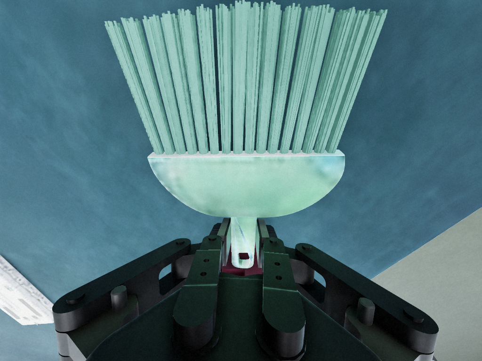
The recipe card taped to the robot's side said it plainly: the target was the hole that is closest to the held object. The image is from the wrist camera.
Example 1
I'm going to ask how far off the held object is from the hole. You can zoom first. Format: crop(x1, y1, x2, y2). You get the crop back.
crop(190, 180, 320, 310)
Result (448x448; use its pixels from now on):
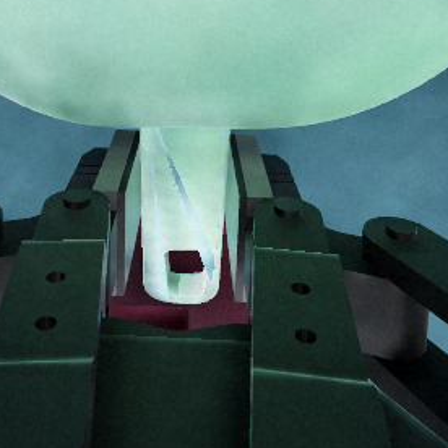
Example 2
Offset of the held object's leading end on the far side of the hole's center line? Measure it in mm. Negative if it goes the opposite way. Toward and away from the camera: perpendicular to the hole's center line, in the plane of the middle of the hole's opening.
11.1
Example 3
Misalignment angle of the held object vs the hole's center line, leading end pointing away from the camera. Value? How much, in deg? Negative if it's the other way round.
8
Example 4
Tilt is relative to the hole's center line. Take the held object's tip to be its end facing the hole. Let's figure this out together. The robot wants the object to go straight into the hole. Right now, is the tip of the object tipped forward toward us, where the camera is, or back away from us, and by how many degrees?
Back away from us, 8 degrees.
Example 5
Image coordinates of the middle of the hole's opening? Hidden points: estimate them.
x=142, y=327
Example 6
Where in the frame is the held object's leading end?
x=182, y=291
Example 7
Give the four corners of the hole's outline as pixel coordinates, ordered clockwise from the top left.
x=98, y=305, x=189, y=307, x=189, y=351, x=92, y=349
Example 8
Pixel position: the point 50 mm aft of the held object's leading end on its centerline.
x=185, y=180
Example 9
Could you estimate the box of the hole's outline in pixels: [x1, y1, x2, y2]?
[92, 305, 189, 351]
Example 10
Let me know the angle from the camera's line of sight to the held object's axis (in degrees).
31°
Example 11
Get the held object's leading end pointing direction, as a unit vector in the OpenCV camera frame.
[-0.01, 0.83, 0.55]
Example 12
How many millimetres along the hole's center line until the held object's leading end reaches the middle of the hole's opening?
1.0 mm
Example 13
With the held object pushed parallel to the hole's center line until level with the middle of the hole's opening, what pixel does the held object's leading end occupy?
x=181, y=294
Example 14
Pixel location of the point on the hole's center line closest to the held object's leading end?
x=142, y=325
